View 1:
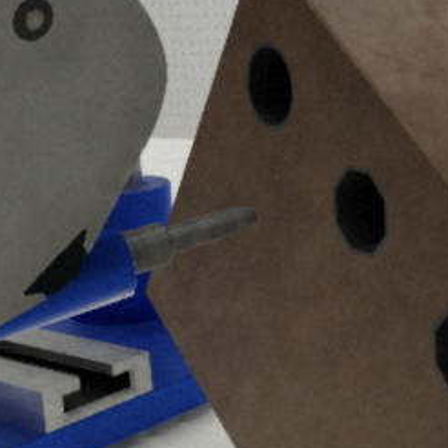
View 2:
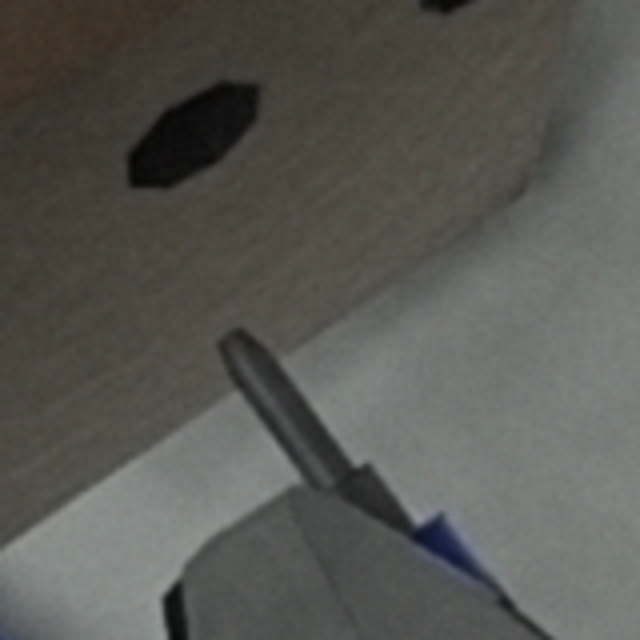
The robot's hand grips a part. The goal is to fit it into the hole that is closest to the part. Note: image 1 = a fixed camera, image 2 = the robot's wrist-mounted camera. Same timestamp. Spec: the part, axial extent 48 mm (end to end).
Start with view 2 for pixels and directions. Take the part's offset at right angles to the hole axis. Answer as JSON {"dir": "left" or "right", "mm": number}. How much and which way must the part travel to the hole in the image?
{"dir": "right", "mm": 8}
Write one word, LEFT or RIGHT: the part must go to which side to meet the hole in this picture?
RIGHT
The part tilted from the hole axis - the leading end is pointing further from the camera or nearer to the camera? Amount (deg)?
Nearer, 10°
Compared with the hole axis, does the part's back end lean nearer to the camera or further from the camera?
Further
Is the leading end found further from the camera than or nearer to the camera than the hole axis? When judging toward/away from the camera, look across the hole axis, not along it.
Further
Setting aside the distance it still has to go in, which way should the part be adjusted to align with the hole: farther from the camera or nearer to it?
Nearer
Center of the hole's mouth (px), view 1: (359, 212)
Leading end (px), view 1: (252, 213)
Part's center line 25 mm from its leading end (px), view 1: (102, 262)
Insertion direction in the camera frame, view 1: [0.83, -0.19, 0.52]
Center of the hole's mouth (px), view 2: (194, 136)
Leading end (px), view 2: (228, 335)
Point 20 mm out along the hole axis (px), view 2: (339, 325)
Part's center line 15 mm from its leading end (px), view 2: (337, 483)
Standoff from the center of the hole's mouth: 14 mm
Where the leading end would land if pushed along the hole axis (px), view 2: (128, 202)
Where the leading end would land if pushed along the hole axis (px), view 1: (329, 198)
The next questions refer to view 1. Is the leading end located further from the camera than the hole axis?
Yes
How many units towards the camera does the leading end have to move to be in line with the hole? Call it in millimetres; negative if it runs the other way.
8
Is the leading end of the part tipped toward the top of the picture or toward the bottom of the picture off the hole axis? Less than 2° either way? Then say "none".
Up
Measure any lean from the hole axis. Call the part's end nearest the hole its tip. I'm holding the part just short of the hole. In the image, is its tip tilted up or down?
Up
